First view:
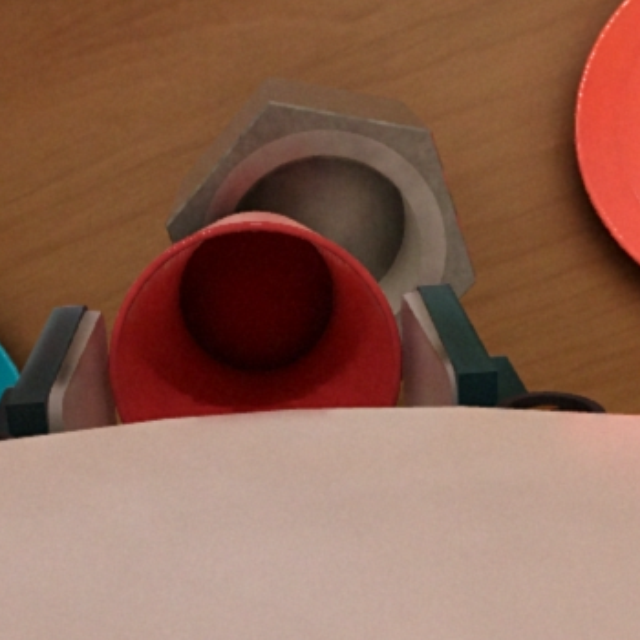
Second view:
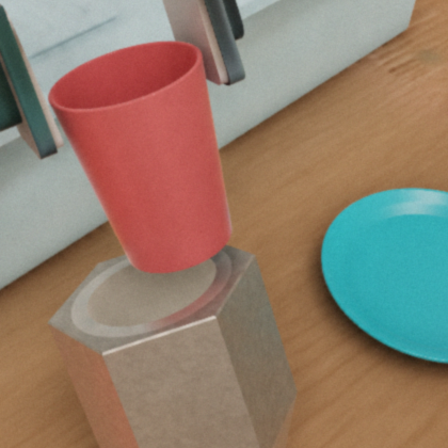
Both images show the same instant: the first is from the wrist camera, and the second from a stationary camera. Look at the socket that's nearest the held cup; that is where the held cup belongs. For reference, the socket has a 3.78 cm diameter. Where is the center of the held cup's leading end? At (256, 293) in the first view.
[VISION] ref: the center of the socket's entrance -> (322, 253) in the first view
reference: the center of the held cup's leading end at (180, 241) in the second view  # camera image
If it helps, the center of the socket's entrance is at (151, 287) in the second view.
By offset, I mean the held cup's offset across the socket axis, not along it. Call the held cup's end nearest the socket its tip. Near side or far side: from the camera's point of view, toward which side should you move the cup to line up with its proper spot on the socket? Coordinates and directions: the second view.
Near side
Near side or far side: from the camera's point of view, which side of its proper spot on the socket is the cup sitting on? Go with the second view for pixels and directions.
Far side
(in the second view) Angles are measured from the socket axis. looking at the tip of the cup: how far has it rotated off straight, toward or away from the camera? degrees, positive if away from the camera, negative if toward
+5°
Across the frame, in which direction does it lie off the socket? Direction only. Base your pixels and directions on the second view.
right
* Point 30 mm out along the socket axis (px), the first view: (331, 297)
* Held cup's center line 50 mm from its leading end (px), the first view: (255, 362)
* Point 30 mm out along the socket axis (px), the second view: (117, 193)
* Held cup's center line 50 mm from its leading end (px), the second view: (128, 85)
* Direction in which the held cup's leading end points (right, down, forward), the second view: [0.23, 0.85, 0.47]
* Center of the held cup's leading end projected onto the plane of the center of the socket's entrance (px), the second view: (186, 261)
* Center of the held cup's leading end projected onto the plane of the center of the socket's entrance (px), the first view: (256, 284)
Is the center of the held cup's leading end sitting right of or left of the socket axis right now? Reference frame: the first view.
Left
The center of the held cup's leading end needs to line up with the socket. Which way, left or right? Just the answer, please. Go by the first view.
Right
